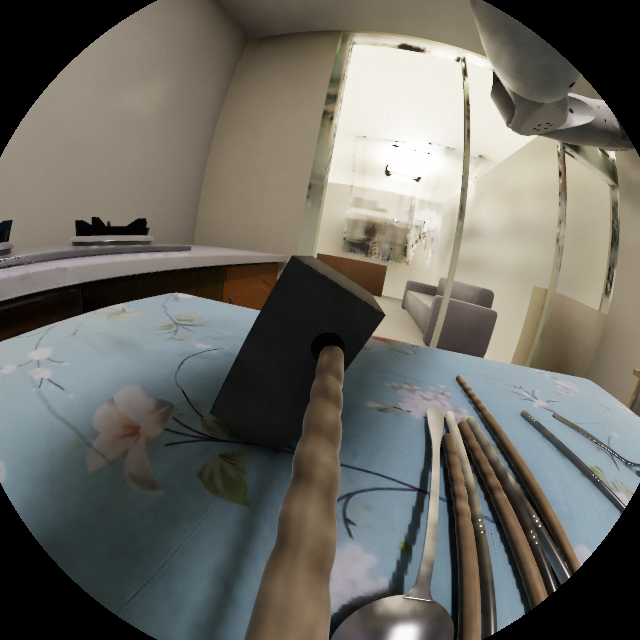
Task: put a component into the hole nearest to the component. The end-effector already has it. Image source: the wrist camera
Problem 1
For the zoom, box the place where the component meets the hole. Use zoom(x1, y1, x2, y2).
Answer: zoom(270, 280, 390, 400)
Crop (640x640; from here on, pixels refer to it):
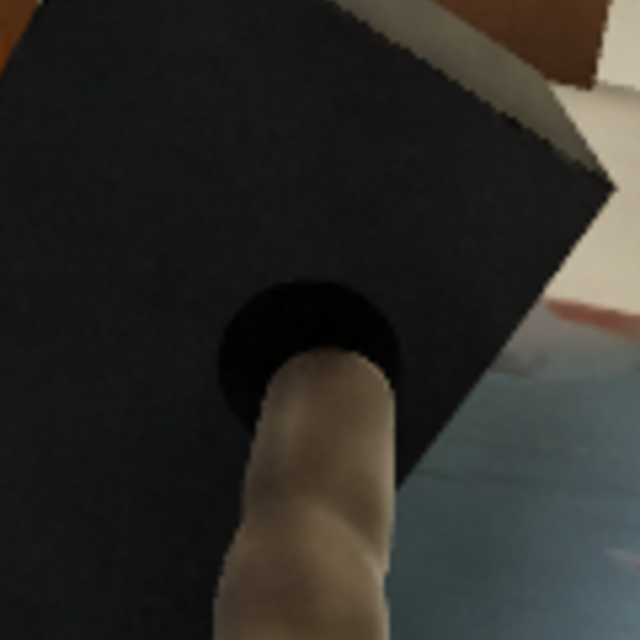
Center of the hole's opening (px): (309, 369)
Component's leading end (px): (329, 402)
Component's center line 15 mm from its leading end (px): (314, 520)
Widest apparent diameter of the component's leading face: 129 px
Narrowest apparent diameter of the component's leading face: 118 px
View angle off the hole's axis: 22°
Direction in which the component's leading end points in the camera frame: [0.10, -0.26, 0.96]
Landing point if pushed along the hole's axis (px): (339, 336)
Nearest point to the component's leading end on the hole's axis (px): (296, 439)
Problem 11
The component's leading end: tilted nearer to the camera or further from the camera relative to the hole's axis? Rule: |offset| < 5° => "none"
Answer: none
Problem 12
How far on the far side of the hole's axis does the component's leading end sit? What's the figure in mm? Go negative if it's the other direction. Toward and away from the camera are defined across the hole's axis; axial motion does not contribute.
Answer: -2.8
